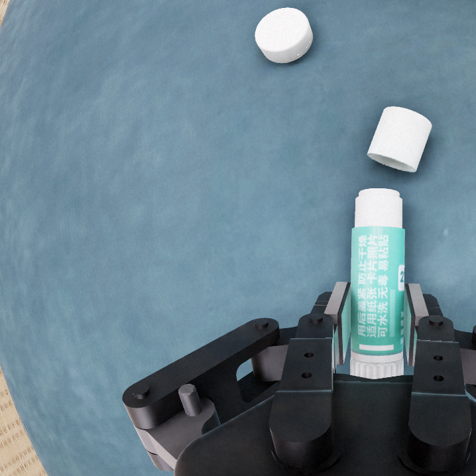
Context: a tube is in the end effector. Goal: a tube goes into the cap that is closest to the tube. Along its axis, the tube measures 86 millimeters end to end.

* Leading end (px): (379, 192)
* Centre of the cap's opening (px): (391, 163)
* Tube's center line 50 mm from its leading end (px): (377, 302)
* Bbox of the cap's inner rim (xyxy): [370, 154, 412, 171]
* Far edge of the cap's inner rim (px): (390, 166)
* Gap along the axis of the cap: 16.4 mm
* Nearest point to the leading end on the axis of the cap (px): (380, 194)
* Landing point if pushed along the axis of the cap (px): (390, 159)
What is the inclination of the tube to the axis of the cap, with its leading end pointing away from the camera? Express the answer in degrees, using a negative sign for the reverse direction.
9.0
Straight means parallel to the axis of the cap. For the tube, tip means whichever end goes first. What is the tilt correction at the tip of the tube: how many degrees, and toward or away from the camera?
9.0° toward the camera
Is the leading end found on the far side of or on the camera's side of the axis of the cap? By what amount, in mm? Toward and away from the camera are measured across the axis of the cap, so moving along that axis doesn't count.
Unclear from this view: somewhere between 15.0 mm to the camera's side and 3.0 mm to the camera's side. A closer look or another angle would help.
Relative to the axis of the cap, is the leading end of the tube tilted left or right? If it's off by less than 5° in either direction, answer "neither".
Left
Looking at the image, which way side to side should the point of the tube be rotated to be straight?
Right
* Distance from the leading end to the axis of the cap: 7.4 mm
